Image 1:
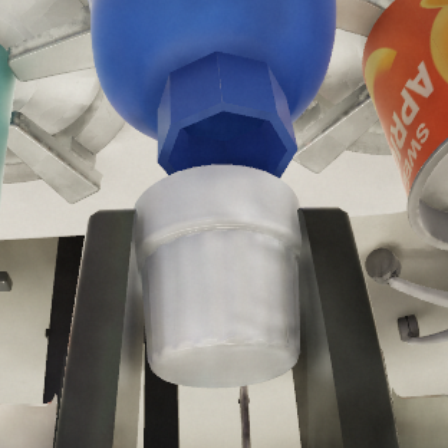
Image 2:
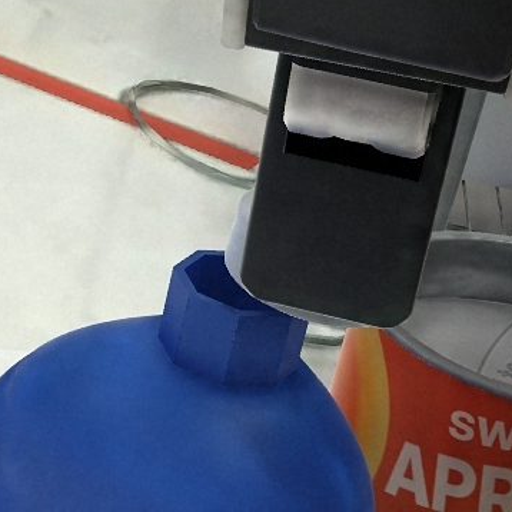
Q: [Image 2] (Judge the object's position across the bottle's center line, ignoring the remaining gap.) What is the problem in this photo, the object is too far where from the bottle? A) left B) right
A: B
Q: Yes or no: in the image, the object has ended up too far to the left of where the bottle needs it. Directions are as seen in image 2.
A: No
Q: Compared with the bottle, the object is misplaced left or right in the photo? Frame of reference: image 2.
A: Right
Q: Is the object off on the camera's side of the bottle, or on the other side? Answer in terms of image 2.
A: the camera's side
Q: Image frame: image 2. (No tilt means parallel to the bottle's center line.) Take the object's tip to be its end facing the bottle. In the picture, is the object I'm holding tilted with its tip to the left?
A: Yes
